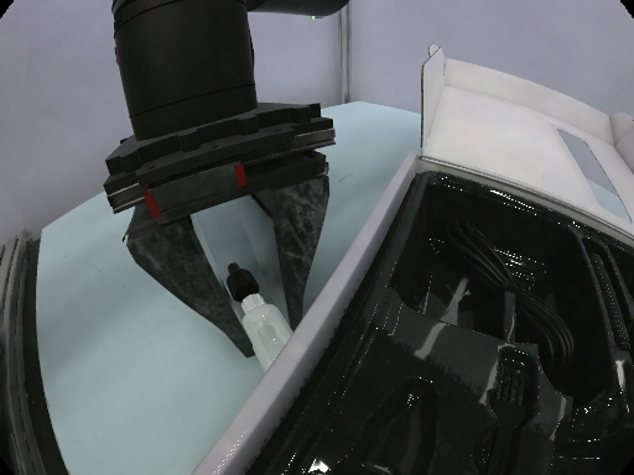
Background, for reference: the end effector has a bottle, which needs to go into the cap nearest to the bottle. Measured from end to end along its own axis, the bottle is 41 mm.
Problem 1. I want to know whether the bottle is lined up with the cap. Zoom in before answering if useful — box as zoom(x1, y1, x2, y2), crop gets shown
zoom(220, 240, 350, 370)
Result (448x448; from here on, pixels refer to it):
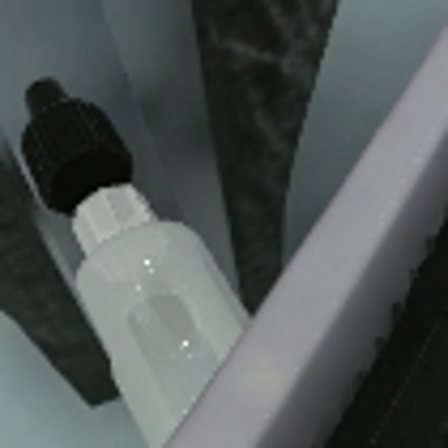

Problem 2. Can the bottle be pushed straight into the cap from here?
Yes. It's lined up and straight, so guide it straight in.
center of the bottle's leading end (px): (108, 213)
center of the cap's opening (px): (89, 182)
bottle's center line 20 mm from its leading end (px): (161, 311)
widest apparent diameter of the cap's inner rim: 85 px
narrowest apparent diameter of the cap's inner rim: 56 px
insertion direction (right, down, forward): [-0.53, -0.53, 0.66]
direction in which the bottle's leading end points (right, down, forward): [-0.52, -0.55, 0.66]

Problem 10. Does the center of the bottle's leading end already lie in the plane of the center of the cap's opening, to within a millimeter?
no
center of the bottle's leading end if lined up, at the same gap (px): (105, 212)
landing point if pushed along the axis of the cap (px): (92, 182)
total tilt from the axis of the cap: 1.3°
